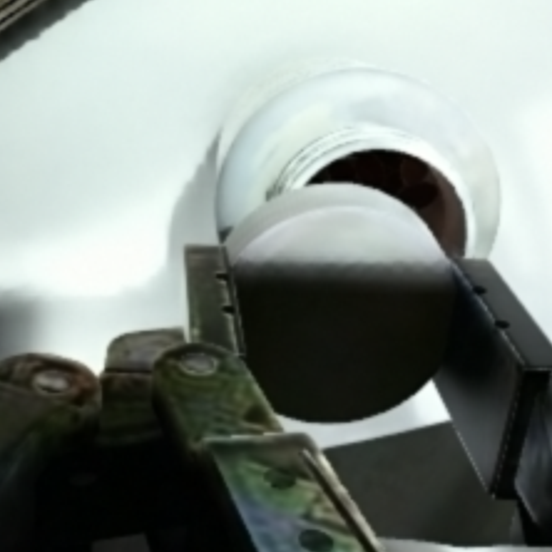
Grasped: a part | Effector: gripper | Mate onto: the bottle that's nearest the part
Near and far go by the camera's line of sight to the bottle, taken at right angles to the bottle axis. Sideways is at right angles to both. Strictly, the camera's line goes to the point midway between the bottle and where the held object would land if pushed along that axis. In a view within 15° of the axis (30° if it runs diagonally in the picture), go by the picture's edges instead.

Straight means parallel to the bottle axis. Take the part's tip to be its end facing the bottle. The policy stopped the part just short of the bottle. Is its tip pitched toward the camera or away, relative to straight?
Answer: Its tip is pitched toward the camera.
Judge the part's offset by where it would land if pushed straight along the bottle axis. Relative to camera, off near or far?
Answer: Far
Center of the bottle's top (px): (375, 237)
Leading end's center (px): (324, 292)
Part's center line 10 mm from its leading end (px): (335, 319)
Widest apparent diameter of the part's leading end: 238 px
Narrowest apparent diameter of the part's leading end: 207 px
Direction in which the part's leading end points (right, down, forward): [0.04, -0.40, 0.92]
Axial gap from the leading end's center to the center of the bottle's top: 7.1 mm
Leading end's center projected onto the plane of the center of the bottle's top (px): (320, 282)
